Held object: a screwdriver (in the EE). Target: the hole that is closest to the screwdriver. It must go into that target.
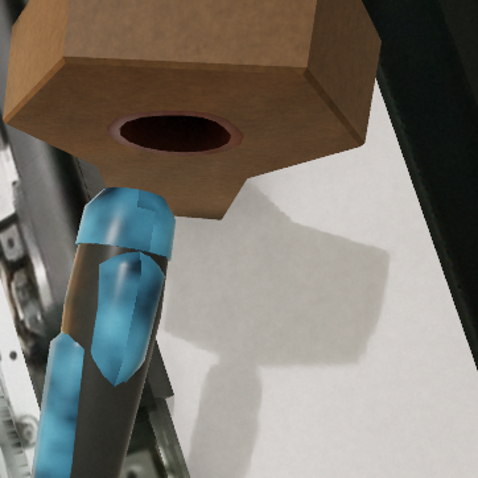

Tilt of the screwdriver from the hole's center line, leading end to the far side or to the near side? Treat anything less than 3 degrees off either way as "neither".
neither

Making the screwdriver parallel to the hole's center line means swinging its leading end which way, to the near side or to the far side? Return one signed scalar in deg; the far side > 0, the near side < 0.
0.9

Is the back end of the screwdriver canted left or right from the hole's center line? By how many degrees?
Left, 3.5 degrees

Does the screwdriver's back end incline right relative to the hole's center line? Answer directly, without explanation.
No

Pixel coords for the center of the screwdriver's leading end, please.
x=133, y=195

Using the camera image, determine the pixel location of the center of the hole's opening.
x=175, y=134

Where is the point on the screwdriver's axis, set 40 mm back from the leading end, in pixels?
x=88, y=438

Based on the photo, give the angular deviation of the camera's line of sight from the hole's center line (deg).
72.5 degrees

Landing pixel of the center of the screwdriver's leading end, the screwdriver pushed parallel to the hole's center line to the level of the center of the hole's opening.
x=141, y=131
